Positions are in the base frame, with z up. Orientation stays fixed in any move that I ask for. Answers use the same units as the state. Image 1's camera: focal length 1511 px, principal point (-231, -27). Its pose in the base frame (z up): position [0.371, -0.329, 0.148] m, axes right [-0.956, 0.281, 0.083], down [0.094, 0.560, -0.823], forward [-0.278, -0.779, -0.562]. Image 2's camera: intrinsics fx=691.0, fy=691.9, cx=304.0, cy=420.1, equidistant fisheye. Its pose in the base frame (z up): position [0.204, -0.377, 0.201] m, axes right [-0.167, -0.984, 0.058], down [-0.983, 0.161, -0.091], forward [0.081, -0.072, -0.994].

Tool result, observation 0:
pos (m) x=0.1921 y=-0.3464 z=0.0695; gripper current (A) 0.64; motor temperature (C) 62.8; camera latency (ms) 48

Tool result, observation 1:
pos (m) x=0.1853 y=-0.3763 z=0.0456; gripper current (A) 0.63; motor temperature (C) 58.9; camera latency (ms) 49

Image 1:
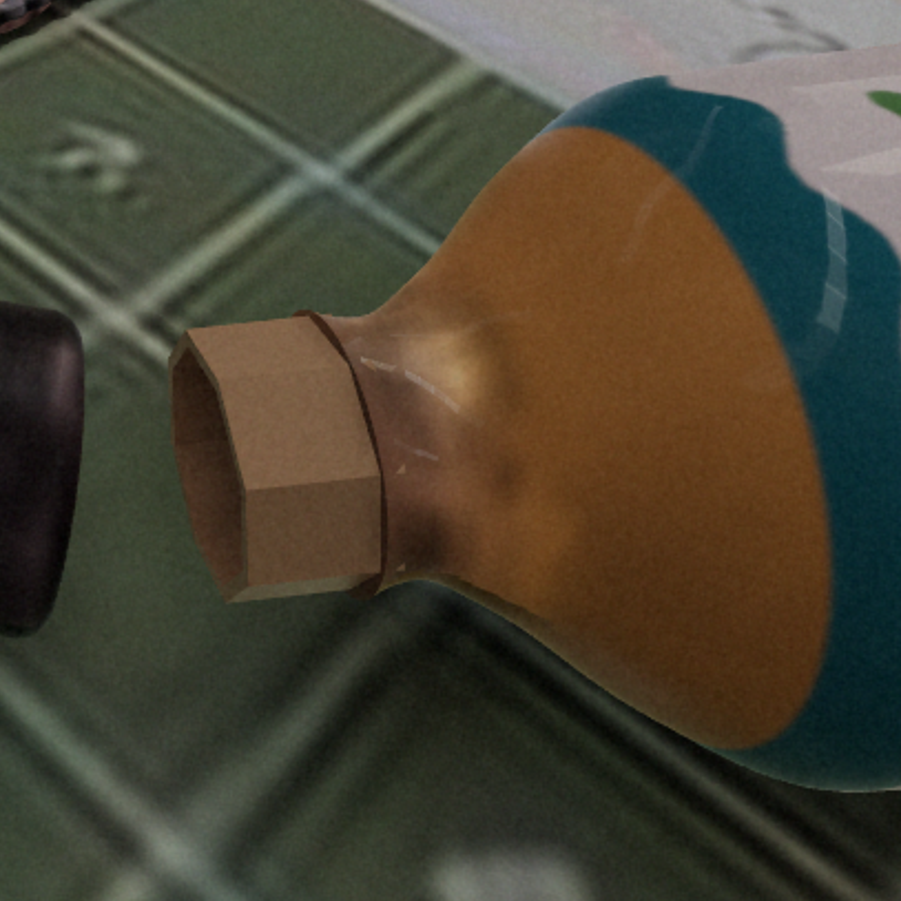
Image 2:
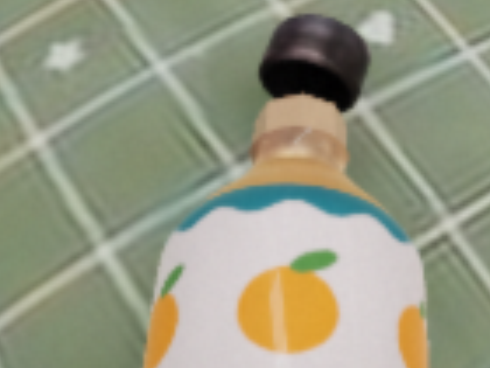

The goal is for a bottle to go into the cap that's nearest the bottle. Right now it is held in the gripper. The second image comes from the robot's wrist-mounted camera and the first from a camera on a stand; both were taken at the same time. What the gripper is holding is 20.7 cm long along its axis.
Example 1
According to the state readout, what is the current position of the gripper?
x=0.1853 y=-0.3763 z=0.0456

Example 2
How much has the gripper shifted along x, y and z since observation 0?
x=-0.0068 y=-0.0299 z=-0.0239

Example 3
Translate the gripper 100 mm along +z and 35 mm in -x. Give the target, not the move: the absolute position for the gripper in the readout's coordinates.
x=0.1503 y=-0.3763 z=0.1456
